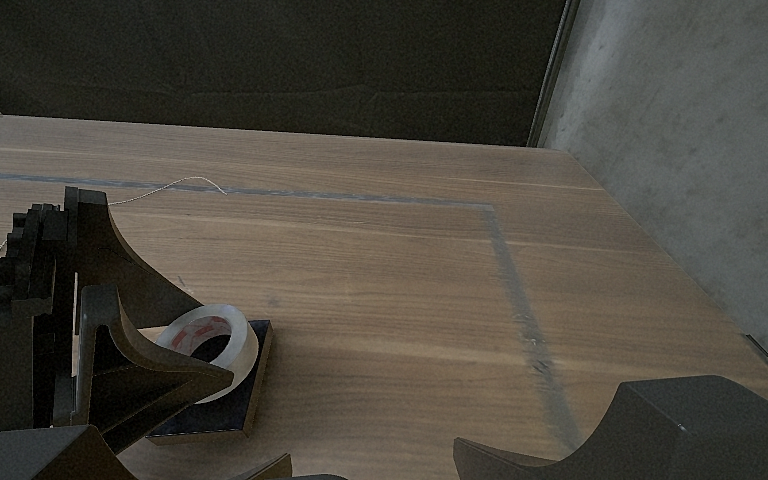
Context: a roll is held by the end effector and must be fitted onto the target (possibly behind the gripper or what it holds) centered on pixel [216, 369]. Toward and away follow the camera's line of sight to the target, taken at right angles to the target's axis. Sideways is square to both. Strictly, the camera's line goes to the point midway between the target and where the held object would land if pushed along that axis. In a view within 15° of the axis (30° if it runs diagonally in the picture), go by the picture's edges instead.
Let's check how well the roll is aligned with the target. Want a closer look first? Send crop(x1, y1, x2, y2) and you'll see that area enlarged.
crop(50, 230, 300, 480)
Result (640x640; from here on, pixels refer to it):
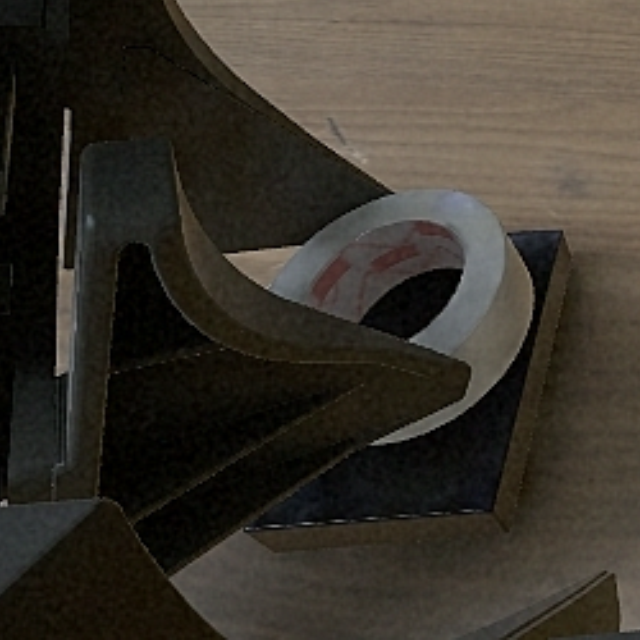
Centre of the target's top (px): (426, 356)
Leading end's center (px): (423, 329)
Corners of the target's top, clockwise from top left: (376, 236), (563, 227), (492, 513), (238, 533)
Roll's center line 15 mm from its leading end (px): (403, 305)
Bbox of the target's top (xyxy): [238, 227, 563, 533]
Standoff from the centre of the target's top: 10 mm
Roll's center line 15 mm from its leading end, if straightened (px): (406, 304)
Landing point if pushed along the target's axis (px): (433, 345)
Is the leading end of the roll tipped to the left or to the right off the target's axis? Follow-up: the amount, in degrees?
Right, 3°
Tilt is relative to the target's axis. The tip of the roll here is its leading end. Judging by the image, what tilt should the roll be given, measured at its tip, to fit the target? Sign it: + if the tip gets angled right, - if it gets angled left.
-3°
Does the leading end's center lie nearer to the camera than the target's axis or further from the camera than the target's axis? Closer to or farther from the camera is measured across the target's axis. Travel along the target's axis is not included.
Further
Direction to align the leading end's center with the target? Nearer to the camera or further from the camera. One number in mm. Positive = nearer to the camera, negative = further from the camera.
2
